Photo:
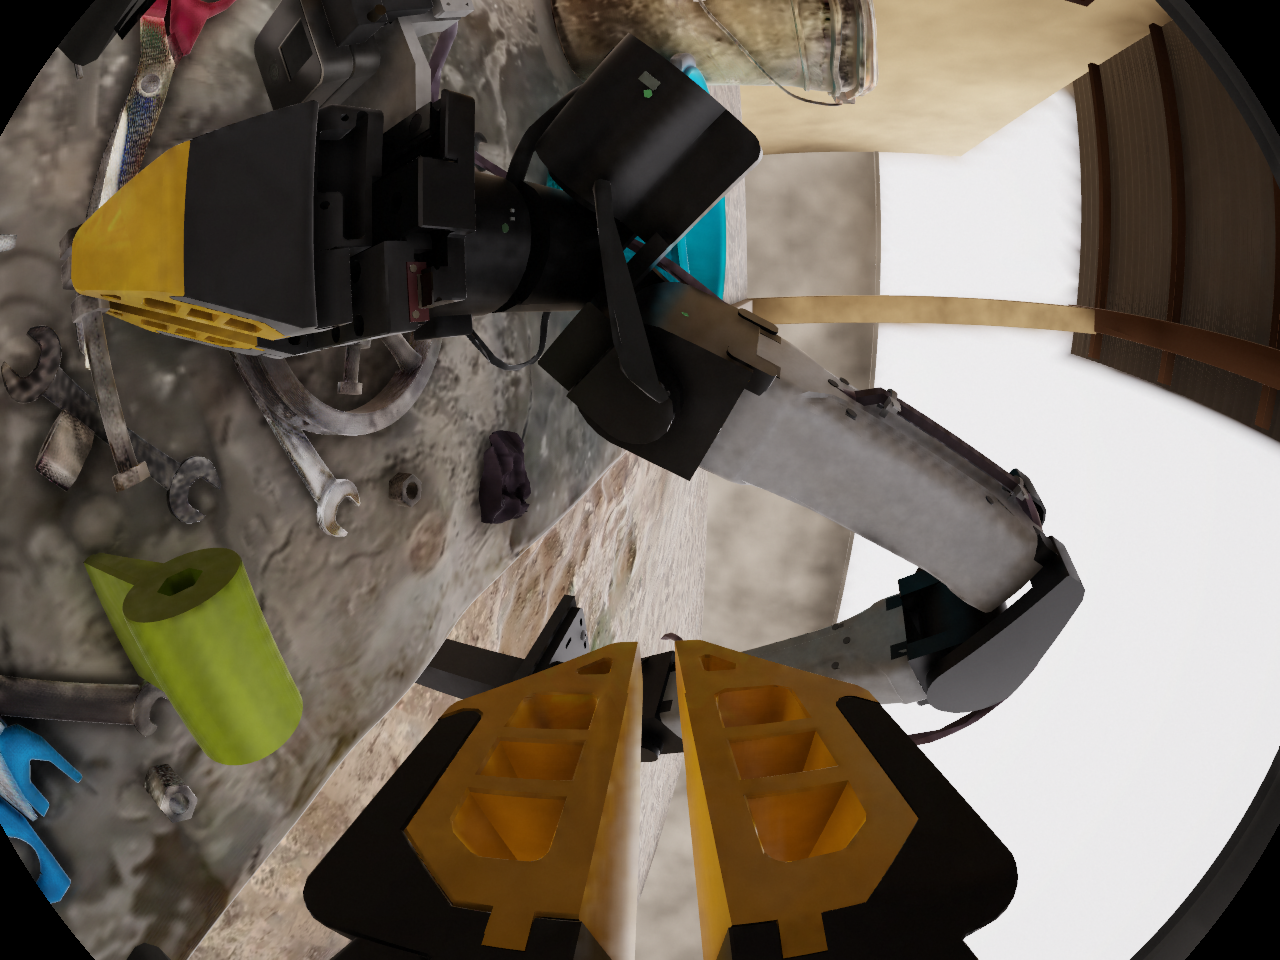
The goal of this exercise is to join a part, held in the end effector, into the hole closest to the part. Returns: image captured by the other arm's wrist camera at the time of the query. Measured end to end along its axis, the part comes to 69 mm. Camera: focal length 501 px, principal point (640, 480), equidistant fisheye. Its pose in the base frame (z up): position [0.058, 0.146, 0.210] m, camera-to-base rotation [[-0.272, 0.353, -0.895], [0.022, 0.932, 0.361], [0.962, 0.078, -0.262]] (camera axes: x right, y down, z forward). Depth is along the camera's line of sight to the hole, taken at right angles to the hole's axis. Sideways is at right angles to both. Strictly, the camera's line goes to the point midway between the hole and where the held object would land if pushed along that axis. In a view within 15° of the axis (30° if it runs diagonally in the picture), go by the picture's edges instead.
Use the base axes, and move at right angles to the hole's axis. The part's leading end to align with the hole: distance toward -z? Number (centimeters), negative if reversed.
-0.22

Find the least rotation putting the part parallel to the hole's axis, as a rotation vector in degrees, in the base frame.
[-7, 0, -2]

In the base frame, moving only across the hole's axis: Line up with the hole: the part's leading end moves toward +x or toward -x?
-x

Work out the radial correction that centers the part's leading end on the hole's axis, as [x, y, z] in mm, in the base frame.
[-3.0, 0.0, 2.2]

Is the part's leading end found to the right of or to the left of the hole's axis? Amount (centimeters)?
0.35 cm left

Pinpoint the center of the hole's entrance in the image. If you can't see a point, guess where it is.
(179, 581)

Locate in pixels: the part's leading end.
(133, 483)

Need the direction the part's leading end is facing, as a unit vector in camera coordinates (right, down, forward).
[0.15, 0.92, 0.36]

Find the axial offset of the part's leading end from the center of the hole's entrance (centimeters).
2.91

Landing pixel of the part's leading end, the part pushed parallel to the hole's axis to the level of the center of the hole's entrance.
(169, 584)

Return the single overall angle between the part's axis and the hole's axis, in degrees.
7
